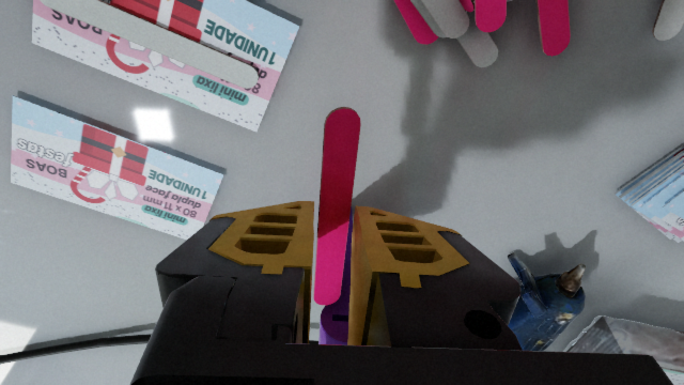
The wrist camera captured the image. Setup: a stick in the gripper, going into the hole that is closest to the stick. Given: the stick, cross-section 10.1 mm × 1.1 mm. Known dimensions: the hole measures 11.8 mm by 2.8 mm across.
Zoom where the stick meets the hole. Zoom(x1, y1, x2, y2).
zoom(280, 230, 400, 350)
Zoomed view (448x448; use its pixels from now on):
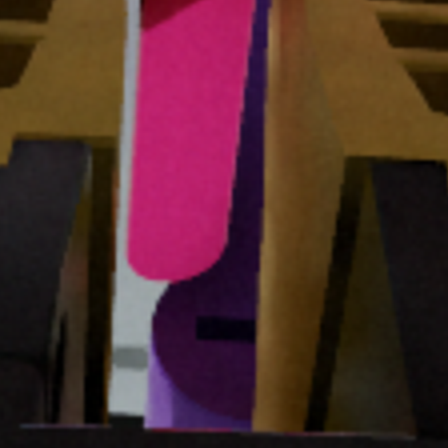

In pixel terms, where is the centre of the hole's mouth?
[254, 330]

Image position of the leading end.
[172, 277]

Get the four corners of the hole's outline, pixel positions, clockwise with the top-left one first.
[196, 316], [312, 322], [313, 345], [196, 339]

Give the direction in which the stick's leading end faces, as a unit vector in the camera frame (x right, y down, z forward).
[-0.08, 0.80, 0.59]

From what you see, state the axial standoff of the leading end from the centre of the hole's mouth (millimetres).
3 mm

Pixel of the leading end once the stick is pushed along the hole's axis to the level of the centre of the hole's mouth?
[170, 294]

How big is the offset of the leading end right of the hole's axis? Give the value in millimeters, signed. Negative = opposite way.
-9

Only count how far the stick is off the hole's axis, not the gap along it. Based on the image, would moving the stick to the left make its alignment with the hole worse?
Yes

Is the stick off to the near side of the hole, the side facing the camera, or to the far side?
far

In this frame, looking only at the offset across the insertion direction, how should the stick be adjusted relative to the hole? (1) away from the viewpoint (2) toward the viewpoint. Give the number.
2

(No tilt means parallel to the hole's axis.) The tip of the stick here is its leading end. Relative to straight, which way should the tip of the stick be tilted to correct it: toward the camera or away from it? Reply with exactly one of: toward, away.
away

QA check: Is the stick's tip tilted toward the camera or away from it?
The tip is tilted 2° toward the camera.

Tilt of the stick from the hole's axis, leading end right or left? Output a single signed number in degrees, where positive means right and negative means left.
-1

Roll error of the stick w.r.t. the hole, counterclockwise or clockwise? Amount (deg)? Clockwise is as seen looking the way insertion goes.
Counterclockwise, 12°

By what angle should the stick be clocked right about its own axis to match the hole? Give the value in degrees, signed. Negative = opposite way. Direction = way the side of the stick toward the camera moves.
-12
